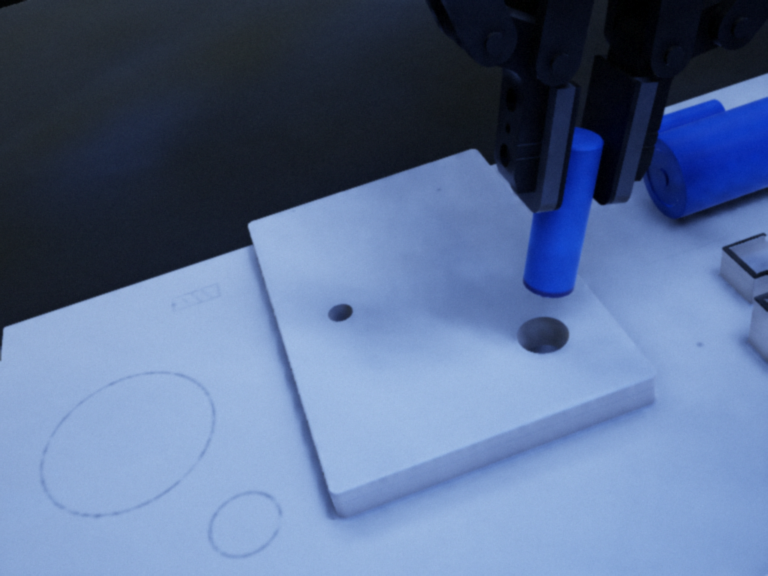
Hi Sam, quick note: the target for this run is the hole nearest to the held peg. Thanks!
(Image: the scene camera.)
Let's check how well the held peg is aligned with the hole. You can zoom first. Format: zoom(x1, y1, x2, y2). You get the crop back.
zoom(430, 90, 750, 410)
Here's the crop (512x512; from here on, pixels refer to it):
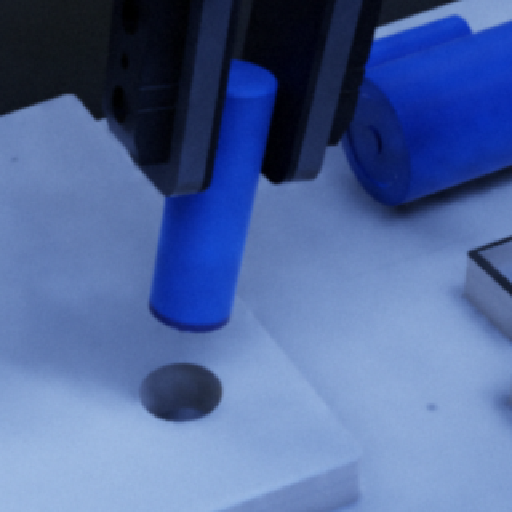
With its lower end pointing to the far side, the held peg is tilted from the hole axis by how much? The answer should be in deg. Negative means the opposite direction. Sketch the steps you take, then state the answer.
If it were straight, the held peg would be seen about 48° from end-on
It's seen about 58° from end-on
Its back end leans 58 - 48 = 10° to the far side, so its lower end points to the near side
So: -10
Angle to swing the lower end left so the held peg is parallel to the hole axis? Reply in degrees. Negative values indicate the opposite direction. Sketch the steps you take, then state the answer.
Lower end at (189, 311)
30 mm back along its center line: (213, 174)
If it were straight, that would be at (180, 187)
The difference has a component of 34.3 px right
At about 5.63 px/mm, that's 34.3 / 5.63 = 6.1 mm
Its back end leans asin(6.1 / 30) = 12° that way, so its lower end points left
So: -12
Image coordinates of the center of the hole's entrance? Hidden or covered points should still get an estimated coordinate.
(180, 391)
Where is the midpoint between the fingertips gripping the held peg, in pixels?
(224, 131)
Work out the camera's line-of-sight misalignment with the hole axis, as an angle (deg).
45 deg
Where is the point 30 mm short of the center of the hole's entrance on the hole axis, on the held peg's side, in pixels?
(171, 281)
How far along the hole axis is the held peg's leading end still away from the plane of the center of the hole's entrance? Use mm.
21.4 mm
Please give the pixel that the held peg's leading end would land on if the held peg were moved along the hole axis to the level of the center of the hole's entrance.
(194, 388)
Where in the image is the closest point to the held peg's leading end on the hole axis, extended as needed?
(174, 314)
